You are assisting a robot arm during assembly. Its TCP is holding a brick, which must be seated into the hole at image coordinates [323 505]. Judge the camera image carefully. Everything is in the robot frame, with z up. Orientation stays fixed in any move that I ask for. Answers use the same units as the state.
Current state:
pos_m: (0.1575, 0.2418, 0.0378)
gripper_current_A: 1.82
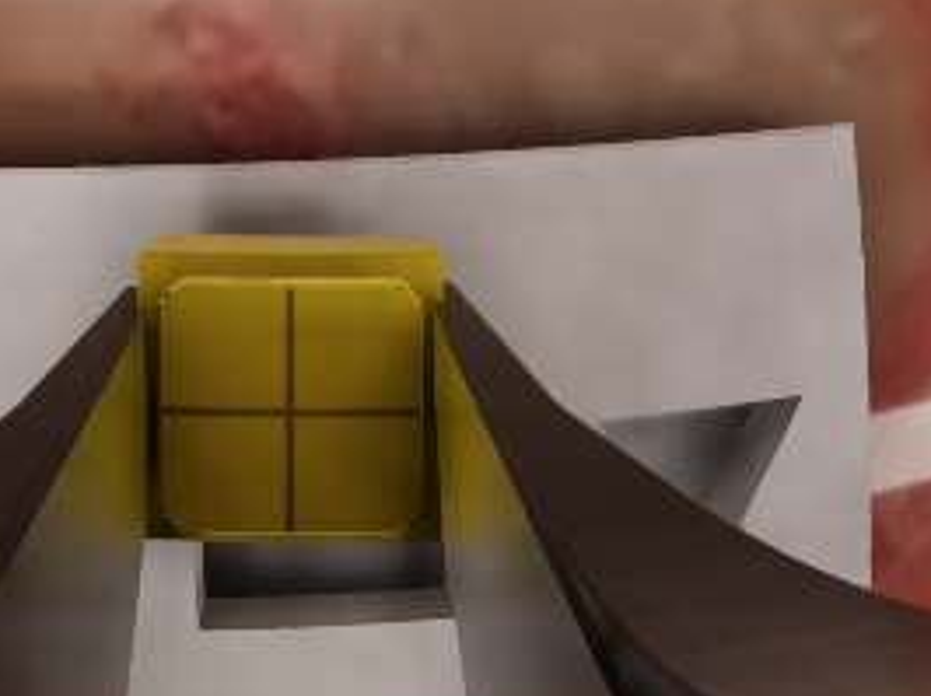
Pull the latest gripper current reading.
1.82 A
